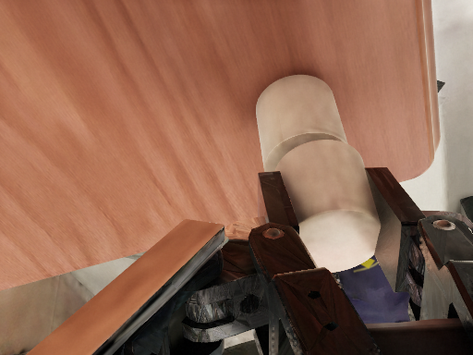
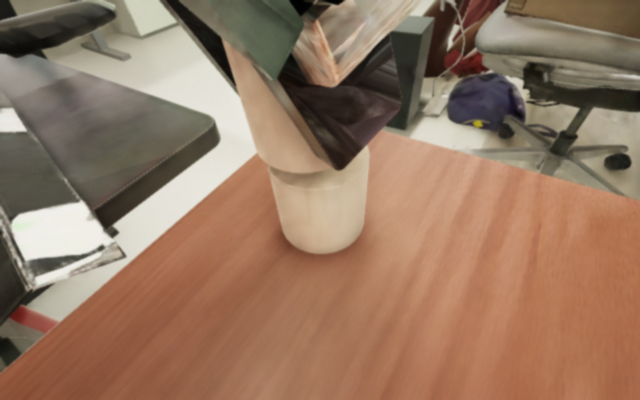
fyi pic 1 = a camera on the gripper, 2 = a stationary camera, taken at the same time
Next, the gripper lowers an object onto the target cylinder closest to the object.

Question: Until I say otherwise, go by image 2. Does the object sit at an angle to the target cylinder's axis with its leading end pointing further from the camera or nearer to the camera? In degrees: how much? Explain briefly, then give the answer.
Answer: Leading end at [308, 136]
10 mm back along its center line: [303, 104]
If it were straight, that would be at [304, 103]
The difference has a component of 0.9 px nearer to the camera
At about 2.04 px/mm, that's 0.9 / 2.04 = 0.4 mm
Its tail end leans asin(0.4 / 10) = 2° that way, so its leading end points further from the camera
=> Further, 2°
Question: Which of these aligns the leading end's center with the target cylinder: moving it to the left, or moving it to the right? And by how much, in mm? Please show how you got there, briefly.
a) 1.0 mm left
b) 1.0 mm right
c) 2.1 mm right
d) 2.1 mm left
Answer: Leading end at [308, 136], target cylinder at [317, 152]
Gap along the axis ≈ 4.3 mm
Pushed straight on, it lands at [309, 149]
Its miss has a component of 7.4 px to the left
Scale that way ≈ 3.55 px/mm
Offset = 7.4 / 3.55 = 2.1 mm
=> c
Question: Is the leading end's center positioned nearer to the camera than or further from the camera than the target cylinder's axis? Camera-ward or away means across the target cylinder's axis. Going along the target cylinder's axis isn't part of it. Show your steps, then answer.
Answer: Image 2: leading end at [308, 136], target cylinder at [317, 152]
Image 1: leading end at [318, 172], target cylinder at [307, 164]
Let g be the gap along the axis, d the offset away from image 2's camera, and s the offset to the right in image 2
s ≈ -2.1 mm
In image 2 it looks 4.6 mm out along the axis: 0.79 g + 0.61 d + 0.01 s = 4.6
In image 1 it looks 2.8 mm across the axis (right is positive): 0.65 d - 0.76 s = 2.8
Solving: g = 4.4 mm, d = 1.9 mm
=> Further
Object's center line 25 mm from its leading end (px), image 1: [332, 232]
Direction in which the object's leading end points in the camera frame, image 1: [-0.06, -0.70, 0.71]
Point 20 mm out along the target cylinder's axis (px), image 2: [311, 83]
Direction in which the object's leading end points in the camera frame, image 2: [0.09, 0.64, 0.76]
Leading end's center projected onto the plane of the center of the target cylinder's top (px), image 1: [315, 163]
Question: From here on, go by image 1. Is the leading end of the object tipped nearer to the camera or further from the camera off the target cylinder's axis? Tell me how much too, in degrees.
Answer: Further, 3°
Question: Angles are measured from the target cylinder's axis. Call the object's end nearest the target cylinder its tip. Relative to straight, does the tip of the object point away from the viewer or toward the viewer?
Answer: away
